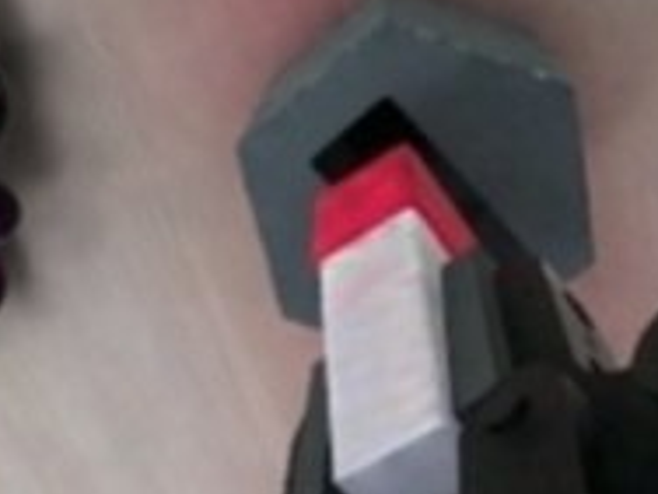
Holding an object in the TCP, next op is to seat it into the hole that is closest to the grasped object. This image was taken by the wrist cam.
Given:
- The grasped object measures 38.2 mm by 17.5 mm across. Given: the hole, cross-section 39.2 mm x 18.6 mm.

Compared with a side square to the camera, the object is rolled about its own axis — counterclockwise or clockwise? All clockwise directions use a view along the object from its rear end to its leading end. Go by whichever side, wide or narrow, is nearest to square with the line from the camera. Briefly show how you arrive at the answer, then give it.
Across its leading end, its midline runs from (380, 284) to (470, 230)
Square to the camera, that would run from (372, 266) to (477, 249)
So it's rolled about 24° counterclockwise
=> counterclockwise

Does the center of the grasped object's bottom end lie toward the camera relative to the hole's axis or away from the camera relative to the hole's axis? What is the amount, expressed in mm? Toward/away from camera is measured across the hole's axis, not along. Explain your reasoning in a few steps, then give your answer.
Leading end at (425, 257), hole at (421, 207)
Gap along the axis ≈ 14.7 mm
Pushed straight in, it lands at (422, 222)
Its miss has a component of 15.4 px away from the camera
Scale that way ≈ 5.22 px/mm
Offset = 15.4 / 5.22 = 3.0 mm
=> away, 3.0 mm

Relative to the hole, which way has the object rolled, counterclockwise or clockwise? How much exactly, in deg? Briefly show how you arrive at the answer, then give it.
Across its leading end, its midline runs from (380, 284) to (470, 230)
Matched to the hole, that would run from (385, 289) to (466, 225)
So it's rolled about 8° clockwise
=> clockwise, 8 degrees

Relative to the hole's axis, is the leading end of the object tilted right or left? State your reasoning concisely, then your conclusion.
Leading end at (425, 257)
30 mm back along its center line: (441, 361)
If it were straight, that would be at (431, 351)
The difference has a component of 9.2 px right
At about 7.37 px/mm, that's 9.2 / 7.37 = 1.2 mm
Its rear end leans asin(1.2 / 30) = 2° that way, so its leading end points left
=> left

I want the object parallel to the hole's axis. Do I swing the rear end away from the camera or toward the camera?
toward

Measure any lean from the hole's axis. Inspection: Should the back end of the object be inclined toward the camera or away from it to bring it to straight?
The back end should be inclined 3° toward the camera.
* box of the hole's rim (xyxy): [306, 92, 529, 311]
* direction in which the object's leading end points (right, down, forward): [-0.10, -0.56, 0.82]
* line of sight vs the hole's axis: 22 degrees
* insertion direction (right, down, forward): [-0.06, -0.51, 0.86]
